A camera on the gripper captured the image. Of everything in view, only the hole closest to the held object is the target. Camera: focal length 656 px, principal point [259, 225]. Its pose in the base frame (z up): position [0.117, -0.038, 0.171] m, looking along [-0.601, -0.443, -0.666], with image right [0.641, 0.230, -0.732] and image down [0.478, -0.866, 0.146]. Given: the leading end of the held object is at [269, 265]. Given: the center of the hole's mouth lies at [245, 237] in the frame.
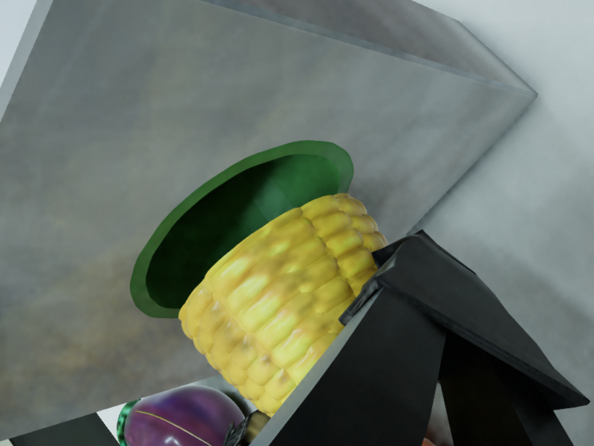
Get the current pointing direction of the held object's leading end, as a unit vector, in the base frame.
[-0.92, 0.38, 0.07]

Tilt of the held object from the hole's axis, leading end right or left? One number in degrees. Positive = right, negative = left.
-0.5

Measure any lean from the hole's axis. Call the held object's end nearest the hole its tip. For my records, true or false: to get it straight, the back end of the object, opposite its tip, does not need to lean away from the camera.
True

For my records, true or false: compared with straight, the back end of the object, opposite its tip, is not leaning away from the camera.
False

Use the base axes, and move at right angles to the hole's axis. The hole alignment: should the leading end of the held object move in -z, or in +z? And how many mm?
3.4 mm +z

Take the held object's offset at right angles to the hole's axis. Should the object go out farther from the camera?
No

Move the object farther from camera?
No
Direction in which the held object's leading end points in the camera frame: [-0.56, -0.76, 0.33]
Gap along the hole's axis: 5.4 mm
